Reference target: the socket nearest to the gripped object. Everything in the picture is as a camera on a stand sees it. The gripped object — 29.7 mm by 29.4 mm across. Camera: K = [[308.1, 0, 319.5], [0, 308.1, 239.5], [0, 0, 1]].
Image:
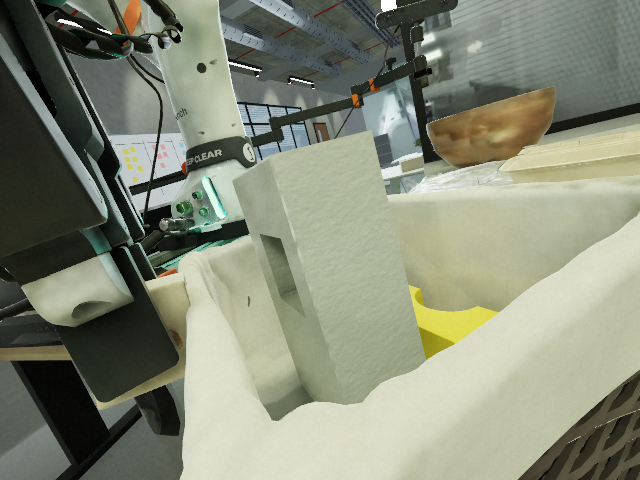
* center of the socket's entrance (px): [280, 272]
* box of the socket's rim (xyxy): [259, 233, 306, 318]
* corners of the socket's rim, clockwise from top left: [259, 233], [280, 238], [306, 318], [280, 298]
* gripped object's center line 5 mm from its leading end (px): [179, 319]
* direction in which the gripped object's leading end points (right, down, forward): [0.88, -0.25, 0.40]
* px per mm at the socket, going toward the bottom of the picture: 2.5
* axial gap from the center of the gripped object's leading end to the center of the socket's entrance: 35.1 mm
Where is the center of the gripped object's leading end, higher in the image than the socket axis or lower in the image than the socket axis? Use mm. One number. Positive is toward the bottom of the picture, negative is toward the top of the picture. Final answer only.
2.3
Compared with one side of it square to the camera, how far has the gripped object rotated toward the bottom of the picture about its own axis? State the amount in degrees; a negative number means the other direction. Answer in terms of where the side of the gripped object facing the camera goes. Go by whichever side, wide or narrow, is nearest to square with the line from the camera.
13
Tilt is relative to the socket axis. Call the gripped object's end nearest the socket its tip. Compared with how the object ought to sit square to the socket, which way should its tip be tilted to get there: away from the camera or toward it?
Toward it
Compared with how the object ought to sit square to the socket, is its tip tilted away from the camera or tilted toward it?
Away from the camera
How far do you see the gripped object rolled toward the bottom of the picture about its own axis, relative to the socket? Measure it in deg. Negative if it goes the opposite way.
-4
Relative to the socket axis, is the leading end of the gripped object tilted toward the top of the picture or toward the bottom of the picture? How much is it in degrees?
5° down
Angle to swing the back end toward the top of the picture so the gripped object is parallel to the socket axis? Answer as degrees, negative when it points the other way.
-5
